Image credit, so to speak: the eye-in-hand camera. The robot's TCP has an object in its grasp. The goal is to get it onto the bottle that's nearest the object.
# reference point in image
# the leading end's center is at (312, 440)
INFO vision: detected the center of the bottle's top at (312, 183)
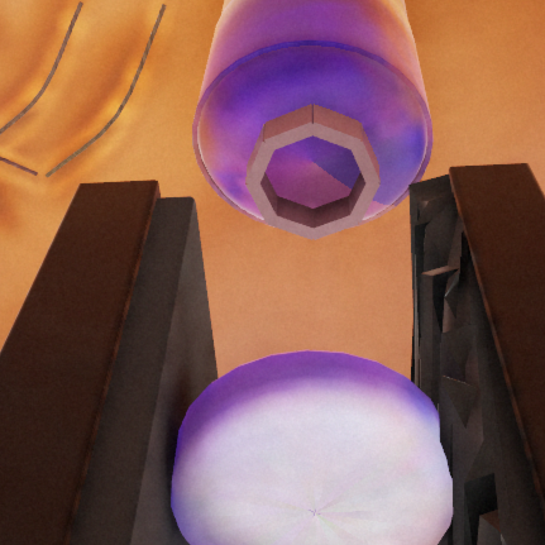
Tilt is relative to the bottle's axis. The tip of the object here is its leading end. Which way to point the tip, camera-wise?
Toward the camera.
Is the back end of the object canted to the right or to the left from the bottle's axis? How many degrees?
1° right
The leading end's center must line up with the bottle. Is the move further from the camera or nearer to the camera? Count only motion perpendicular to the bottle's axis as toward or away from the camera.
Further
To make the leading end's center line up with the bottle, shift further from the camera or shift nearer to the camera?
Further
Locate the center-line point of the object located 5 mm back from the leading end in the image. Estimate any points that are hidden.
(313, 490)
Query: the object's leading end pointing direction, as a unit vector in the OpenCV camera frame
[-0.03, -0.57, 0.82]
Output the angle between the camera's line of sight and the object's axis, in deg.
39
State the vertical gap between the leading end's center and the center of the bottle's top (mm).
41.2
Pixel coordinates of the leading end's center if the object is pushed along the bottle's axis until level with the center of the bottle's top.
(313, 142)
